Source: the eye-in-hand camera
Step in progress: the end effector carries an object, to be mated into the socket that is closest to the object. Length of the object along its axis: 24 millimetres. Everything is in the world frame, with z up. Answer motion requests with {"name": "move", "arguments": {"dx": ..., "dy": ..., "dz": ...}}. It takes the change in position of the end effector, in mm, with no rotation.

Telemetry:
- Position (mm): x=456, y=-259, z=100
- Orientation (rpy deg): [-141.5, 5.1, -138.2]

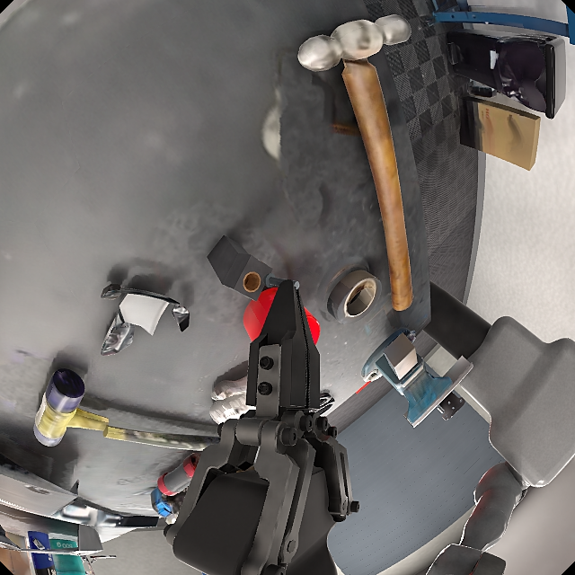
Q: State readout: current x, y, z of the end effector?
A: x=456, y=-259, z=100
